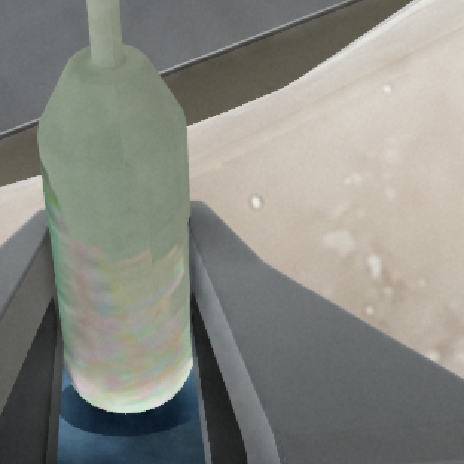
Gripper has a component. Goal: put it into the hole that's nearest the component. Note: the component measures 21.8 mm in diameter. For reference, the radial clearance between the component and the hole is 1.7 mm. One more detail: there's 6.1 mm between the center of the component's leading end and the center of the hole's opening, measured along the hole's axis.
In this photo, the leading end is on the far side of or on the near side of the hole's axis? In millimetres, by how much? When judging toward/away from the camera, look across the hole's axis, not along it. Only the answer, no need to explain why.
0.1 mm to the near side
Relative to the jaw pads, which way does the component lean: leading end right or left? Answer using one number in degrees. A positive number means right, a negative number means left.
0
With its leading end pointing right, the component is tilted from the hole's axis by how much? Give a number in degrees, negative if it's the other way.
1
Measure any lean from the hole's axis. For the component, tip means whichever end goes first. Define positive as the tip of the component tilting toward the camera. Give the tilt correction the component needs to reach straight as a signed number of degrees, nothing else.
27
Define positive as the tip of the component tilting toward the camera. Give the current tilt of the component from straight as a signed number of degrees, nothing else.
-27
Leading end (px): [130, 363]
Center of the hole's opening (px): [133, 397]
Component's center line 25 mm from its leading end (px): [122, 255]
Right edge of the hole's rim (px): [209, 391]
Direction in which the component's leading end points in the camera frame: [0.00, 0.81, 0.58]
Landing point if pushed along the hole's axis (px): [132, 397]
